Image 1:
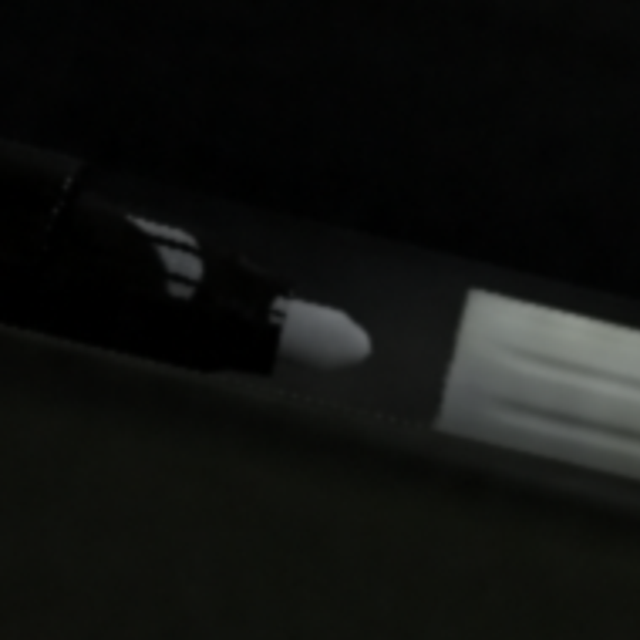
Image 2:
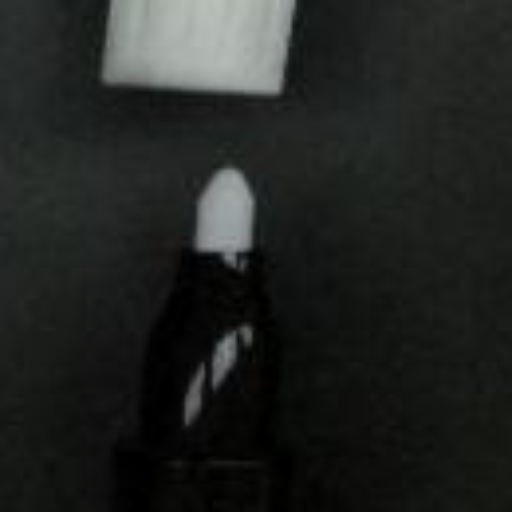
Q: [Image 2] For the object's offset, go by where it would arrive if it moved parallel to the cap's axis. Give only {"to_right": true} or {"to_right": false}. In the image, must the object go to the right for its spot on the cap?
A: {"to_right": false}

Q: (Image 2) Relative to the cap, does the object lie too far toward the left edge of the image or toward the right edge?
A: It lies too far toward the right edge.

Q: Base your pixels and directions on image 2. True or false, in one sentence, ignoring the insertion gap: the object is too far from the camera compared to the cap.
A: False, it is not too far from the camera.

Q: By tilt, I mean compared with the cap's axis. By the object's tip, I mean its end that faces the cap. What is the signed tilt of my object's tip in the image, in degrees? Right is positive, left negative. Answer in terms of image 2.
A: -4°

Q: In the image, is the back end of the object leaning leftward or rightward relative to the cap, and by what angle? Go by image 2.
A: Rightward, 4°
